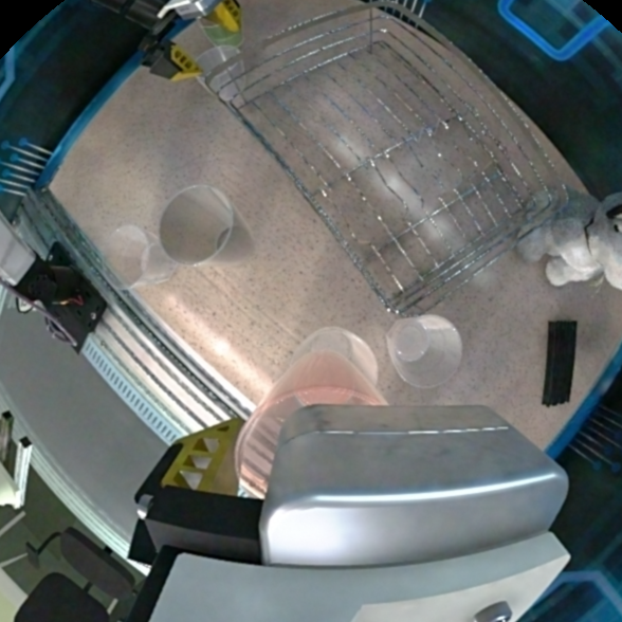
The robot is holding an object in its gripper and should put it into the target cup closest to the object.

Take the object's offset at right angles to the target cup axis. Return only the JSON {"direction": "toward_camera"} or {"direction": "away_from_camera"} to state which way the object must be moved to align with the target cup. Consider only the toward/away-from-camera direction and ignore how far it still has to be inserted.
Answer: {"direction": "toward_camera"}

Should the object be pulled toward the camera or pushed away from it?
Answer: pulled

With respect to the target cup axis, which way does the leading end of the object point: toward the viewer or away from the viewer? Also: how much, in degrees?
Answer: 0.9° toward

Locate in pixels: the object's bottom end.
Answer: (323, 381)

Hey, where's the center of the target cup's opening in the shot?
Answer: (333, 374)

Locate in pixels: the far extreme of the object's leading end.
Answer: (323, 411)

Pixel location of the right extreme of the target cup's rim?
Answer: (376, 373)

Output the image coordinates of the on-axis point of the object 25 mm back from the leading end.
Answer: (323, 390)

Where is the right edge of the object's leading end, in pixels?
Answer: (356, 380)

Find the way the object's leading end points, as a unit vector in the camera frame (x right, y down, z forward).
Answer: [0.00, -0.18, 0.98]

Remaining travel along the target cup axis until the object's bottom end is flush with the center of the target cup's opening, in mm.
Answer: Hard to tell at this size: about 0 to 12 mm. A closer look would help.
